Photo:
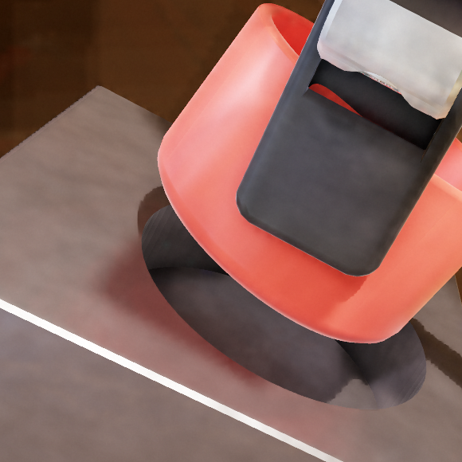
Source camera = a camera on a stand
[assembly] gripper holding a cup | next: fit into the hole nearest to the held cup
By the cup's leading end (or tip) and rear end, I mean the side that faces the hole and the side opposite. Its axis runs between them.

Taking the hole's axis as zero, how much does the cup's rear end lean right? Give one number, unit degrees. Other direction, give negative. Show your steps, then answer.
Leading end at (275, 240)
10 mm back along its center line: (311, 198)
If it were straight, that would be at (302, 194)
The difference has a component of 9.6 px right
At about 5.88 px/mm, that's 9.6 / 5.88 = 1.6 mm
Its rear end leans asin(1.6 / 10) = 9° that way, so its leading end points left
Answer: 9

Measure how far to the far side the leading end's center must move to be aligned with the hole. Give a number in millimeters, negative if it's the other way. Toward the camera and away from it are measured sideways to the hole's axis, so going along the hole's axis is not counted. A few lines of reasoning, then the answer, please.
Leading end at (275, 240), hole at (290, 292)
Gap along the axis ≈ 9.2 mm
Pushed straight in, it lands at (252, 282)
Its miss has a component of 10.0 px to the near side
Scale that way ≈ 2.56 px/mm
Offset = 10.0 / 2.56 = 3.9 mm
Answer: 3.9

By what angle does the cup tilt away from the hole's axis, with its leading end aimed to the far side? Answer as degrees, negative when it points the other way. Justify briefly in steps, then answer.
Leading end at (275, 240)
10 mm back along its center line: (311, 198)
If it were straight, that would be at (302, 194)
The difference has a component of 1.0 px to the far side
At about 2.04 px/mm, that's 1.0 / 2.04 = 0.5 mm
Its rear end leans asin(0.5 / 10) = 3° that way, so its leading end points to the near side
Answer: -3
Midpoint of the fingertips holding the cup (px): (314, 228)
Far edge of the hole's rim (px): (318, 239)
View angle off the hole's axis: 63°
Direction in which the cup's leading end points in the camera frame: [-0.62, 0.74, 0.26]
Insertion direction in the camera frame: [-0.48, 0.82, 0.32]
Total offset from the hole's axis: 7.9 mm
